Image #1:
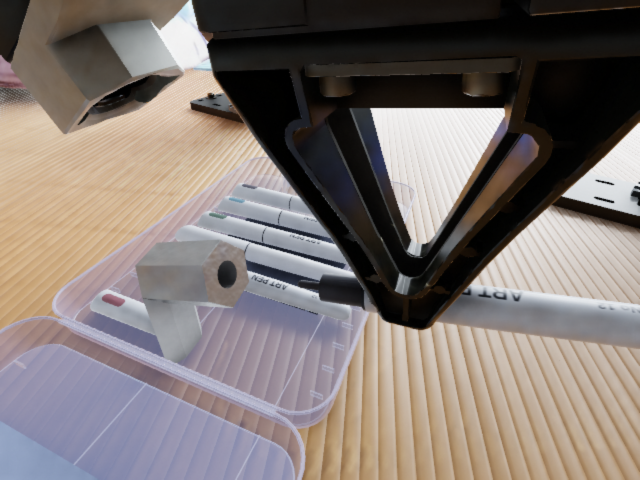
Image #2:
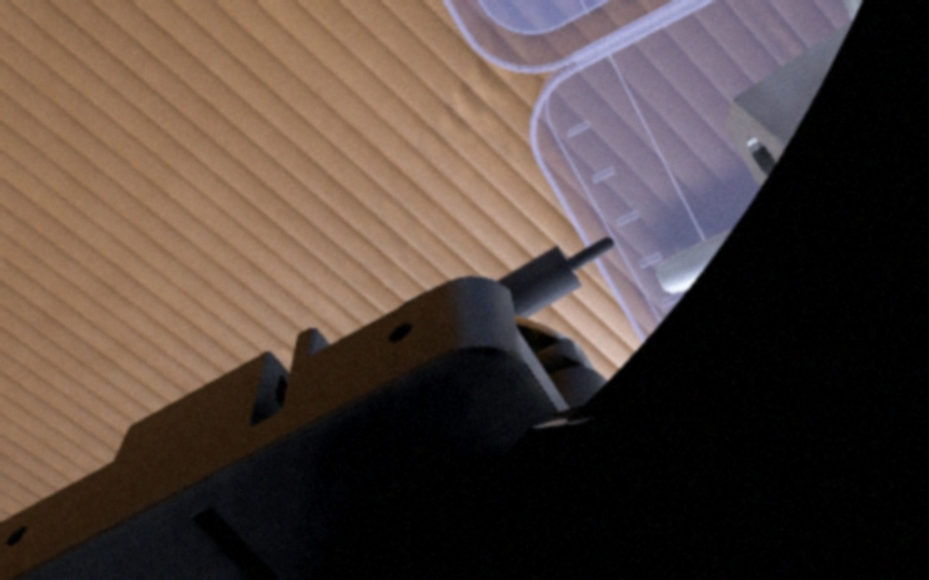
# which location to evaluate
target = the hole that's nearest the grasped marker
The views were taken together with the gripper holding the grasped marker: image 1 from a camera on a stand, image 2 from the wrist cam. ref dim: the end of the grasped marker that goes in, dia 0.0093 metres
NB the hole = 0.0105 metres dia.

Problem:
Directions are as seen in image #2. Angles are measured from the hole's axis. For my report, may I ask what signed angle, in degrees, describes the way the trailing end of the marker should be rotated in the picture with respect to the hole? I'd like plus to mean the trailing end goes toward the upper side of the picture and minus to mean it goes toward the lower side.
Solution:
-3°

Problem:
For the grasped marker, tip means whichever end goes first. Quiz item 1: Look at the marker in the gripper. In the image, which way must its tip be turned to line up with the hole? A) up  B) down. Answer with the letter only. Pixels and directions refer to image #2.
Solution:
A

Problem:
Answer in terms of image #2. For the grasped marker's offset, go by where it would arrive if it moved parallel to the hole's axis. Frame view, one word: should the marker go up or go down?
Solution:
down

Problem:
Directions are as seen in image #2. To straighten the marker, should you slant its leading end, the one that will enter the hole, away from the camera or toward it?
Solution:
away

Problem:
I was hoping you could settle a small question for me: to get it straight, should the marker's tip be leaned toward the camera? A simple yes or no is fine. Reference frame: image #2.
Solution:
No
